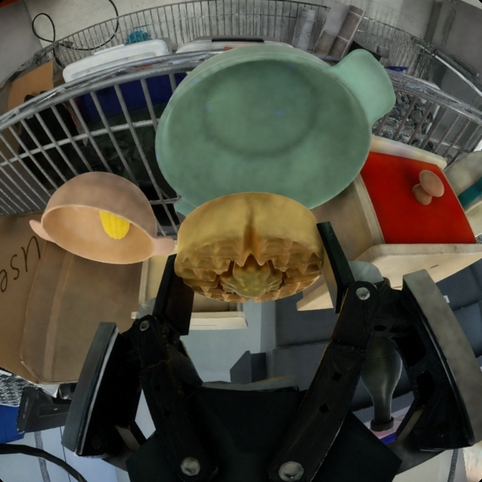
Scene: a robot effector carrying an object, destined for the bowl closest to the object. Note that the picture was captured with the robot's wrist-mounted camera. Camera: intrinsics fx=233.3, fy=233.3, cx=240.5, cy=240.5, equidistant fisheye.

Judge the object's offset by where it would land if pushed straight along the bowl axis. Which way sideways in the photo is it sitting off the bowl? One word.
left
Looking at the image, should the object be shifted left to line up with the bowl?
No
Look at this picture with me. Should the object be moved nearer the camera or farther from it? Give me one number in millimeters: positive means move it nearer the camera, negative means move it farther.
+20 mm
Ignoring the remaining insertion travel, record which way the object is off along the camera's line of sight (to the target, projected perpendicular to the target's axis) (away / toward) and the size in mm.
Away, 20 mm
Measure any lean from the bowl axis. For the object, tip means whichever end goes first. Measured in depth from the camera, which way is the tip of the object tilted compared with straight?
Away from the camera
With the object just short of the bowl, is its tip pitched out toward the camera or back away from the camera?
Back away from the camera
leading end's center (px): (249, 240)
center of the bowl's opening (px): (266, 160)
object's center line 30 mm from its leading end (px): (251, 293)
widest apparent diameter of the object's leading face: 138 px
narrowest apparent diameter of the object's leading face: 82 px
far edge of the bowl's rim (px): (268, 216)
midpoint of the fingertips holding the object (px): (249, 243)
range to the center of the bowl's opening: 12.8 cm
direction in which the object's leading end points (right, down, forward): [-0.02, -0.81, 0.58]
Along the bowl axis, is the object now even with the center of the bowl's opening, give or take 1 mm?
no
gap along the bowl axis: 37 mm
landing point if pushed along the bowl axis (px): (245, 186)
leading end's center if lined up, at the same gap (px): (274, 218)
